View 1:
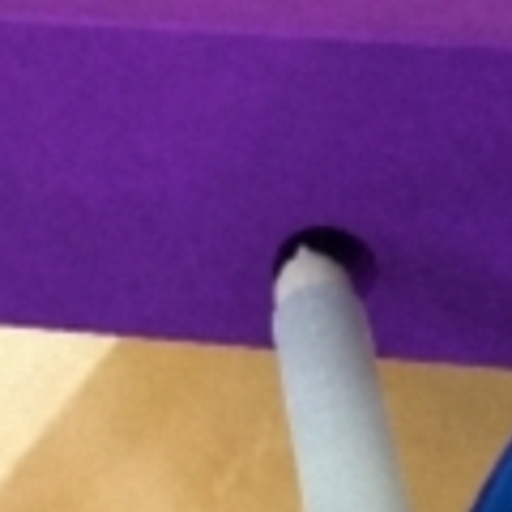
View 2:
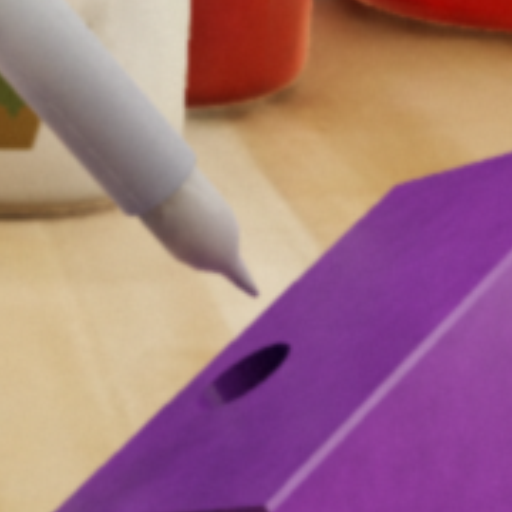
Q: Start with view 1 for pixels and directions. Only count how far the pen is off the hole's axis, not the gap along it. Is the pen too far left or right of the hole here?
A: left
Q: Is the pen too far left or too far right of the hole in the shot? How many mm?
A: Left, 2.3 mm
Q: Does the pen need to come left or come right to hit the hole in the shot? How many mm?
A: Right, 2.3 mm
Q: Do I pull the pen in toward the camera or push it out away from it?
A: Push it out away from the camera, 6.6 mm.
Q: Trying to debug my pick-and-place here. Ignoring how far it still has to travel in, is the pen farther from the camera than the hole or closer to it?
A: Closer
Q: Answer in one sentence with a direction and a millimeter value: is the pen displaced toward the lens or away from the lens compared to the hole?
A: It is displaced 6.6 mm toward the lens.
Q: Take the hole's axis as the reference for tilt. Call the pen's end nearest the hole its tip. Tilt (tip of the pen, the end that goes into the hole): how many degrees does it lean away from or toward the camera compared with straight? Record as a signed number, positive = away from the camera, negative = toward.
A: 7°
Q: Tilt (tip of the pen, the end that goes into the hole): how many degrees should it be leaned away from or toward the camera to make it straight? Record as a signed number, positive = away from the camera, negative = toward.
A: -7°
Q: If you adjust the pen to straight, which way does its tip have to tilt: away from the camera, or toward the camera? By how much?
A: Toward the camera, 7 degrees
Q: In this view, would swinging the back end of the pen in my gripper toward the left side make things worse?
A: No
